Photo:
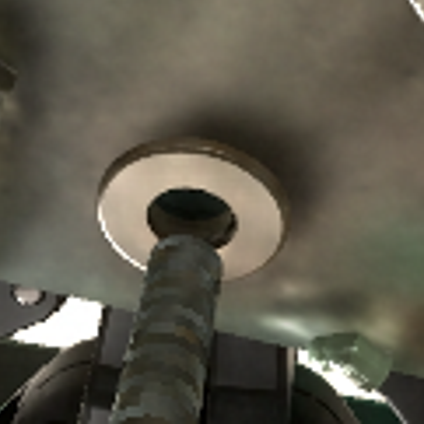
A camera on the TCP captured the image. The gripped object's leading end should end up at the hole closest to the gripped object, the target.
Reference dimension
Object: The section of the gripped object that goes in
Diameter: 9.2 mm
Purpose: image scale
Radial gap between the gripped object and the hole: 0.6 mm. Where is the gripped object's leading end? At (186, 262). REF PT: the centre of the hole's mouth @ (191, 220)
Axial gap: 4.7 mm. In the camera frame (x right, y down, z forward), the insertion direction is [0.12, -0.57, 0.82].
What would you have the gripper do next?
Swing the gripped object's tail end 10 deg to the far side, pivoting on its leading end. Move the gripped object 0.2 cm to the near side. Then guide it straight in.
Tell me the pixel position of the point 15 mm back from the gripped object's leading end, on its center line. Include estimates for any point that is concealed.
(169, 346)
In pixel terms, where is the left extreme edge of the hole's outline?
(146, 211)
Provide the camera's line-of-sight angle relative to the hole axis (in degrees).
46 deg
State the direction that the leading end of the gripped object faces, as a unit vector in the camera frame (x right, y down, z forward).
[0.09, -0.42, 0.90]
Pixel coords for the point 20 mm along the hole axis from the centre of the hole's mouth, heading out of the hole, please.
(166, 350)
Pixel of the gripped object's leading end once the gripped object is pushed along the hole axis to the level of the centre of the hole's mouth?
(191, 233)
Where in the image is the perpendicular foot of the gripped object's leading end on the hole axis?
(186, 249)
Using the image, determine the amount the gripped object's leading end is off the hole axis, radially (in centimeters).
0.2 cm
